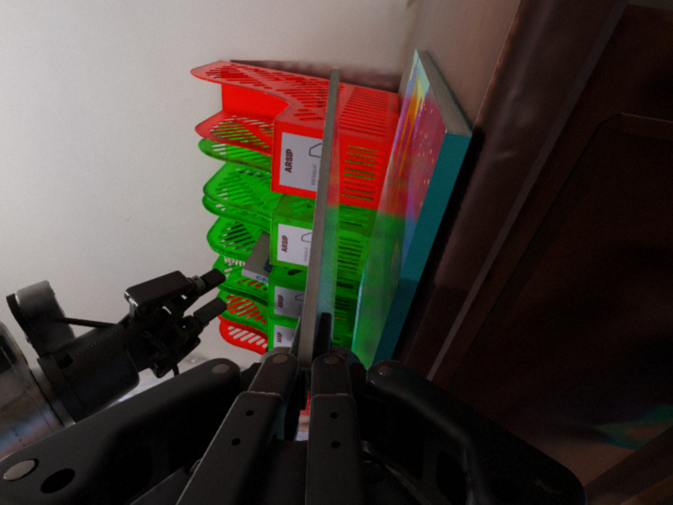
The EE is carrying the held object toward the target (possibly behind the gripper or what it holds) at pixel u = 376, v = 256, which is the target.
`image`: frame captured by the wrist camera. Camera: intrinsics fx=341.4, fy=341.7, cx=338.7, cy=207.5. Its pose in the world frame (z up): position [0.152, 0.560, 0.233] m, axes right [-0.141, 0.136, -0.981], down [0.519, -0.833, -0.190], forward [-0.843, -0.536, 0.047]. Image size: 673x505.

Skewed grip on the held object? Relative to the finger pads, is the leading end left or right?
Right

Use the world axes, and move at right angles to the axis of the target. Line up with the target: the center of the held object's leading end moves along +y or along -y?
+y

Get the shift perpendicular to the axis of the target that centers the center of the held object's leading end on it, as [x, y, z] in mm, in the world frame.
[-12.4, 6.9, 0.0]

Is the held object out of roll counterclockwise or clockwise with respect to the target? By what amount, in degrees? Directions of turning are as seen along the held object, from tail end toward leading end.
Clockwise, 24 degrees

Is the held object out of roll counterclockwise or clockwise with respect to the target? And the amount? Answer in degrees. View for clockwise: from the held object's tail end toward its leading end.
Clockwise, 24 degrees

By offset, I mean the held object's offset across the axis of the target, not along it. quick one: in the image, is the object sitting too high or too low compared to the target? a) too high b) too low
b

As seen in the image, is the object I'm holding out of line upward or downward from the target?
downward

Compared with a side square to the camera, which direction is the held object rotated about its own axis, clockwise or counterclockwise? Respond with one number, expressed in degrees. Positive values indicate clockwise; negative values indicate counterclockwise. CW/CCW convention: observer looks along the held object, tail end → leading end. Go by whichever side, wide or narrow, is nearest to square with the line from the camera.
-24

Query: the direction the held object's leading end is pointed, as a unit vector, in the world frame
[-0.09, 0.11, -0.99]

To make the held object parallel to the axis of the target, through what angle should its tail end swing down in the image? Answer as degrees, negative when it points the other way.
-8

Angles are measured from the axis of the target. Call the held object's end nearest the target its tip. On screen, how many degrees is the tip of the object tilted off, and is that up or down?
8°, up
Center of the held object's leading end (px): (332, 265)
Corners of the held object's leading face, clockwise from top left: (339, 66), (339, 234), (328, 408), (311, 369)
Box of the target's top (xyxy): [334, 47, 447, 483]
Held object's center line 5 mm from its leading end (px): (326, 265)
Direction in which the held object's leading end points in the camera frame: [1.00, 0.05, -0.03]

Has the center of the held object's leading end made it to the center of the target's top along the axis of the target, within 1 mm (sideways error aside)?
No
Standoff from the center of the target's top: 31.3 mm
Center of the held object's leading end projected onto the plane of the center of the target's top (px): (374, 274)
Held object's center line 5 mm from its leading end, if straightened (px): (326, 264)
